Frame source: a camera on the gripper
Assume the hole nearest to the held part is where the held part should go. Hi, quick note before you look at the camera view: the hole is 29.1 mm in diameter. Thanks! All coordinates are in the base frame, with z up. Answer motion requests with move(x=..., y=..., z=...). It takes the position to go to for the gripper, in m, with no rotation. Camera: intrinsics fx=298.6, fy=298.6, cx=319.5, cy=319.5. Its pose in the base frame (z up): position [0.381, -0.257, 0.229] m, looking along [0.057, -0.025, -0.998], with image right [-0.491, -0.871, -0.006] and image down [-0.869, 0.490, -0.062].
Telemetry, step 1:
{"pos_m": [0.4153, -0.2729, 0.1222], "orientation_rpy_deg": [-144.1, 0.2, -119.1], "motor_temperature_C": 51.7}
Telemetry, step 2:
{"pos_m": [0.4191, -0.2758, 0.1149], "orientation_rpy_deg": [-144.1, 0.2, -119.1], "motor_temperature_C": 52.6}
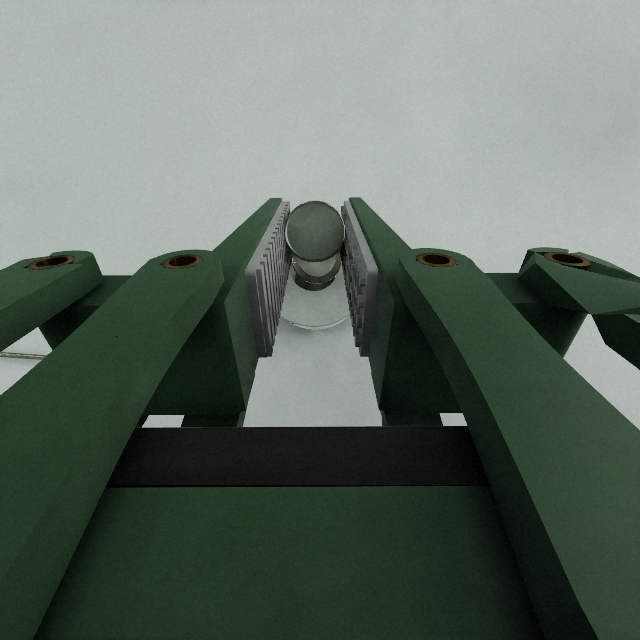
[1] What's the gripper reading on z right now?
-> 0.1149 m
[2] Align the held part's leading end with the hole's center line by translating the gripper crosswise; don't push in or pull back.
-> move(x=0.4202, y=-0.2739, z=0.1149)
